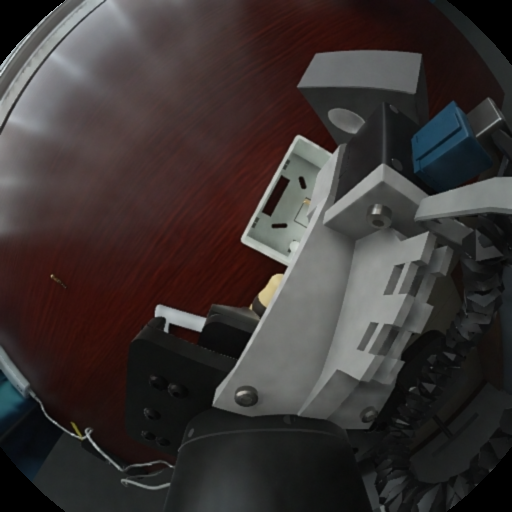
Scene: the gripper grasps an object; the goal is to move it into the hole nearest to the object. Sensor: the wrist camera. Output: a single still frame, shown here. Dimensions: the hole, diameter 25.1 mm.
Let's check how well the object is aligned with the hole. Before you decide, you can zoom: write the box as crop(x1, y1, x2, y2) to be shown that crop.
crop(160, 50, 440, 330)
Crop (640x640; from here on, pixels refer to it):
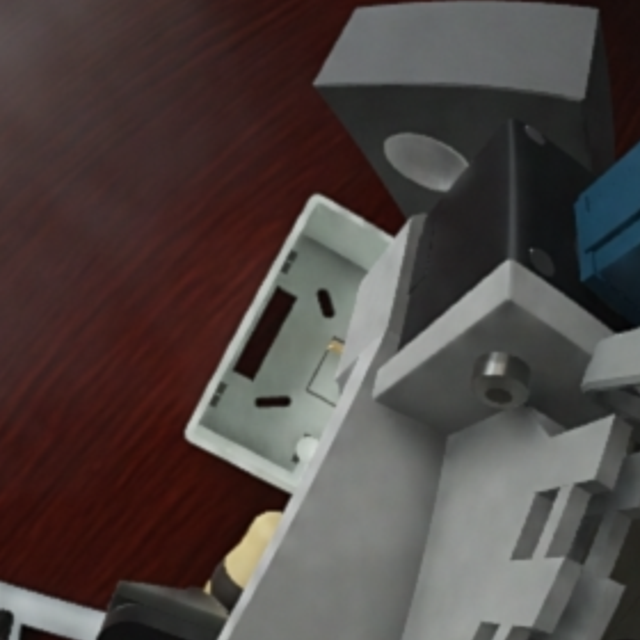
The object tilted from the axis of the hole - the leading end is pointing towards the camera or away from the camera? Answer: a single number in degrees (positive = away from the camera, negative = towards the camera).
-14
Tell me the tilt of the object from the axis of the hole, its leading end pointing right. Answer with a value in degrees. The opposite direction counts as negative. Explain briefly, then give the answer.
Leading end at x=289, y=520
10 mm back along its center line: x=273, y=549
If it were straight, that would be at x=273, y=552
The difference has a component of 1.0 px left
At about 3.62 px/mm, that's 1.0 / 3.62 = 0.3 mm
Its back end leans asin(0.3 / 10) = 2° that way, so its leading end points right
Answer: 2
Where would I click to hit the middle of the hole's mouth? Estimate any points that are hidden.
x=427, y=163
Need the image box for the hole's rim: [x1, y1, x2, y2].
[388, 136, 468, 189]
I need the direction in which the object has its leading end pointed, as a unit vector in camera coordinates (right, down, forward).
[0.38, -0.84, -0.39]
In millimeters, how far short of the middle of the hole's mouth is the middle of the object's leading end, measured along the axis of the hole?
111.5 mm
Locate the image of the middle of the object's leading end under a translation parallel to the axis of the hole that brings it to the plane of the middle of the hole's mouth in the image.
x=445, y=171
